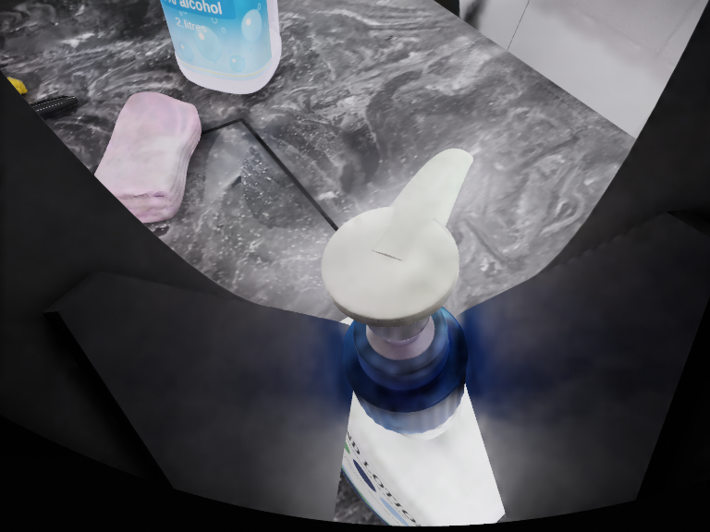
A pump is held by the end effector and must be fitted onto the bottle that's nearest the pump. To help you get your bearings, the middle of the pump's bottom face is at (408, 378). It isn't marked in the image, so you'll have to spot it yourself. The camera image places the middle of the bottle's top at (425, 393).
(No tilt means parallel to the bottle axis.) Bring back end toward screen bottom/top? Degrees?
Toward screen bottom, 4.0°
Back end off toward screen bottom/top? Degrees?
Toward screen top, 4.0°
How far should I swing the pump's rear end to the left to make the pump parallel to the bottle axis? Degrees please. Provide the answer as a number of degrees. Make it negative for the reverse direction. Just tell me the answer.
-15.0
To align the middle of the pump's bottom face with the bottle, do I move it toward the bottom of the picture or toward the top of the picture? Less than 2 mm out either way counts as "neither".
Up
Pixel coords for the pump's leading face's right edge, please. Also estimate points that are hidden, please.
(464, 374)
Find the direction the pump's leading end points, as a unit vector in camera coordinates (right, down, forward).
[0.17, 0.58, 0.80]
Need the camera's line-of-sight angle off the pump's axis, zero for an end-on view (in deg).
20.1°
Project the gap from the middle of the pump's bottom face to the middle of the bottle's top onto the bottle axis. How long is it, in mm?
28.0 mm
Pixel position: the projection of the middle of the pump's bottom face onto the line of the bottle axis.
(449, 368)
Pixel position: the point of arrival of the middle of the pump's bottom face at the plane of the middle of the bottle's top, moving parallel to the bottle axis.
(391, 402)
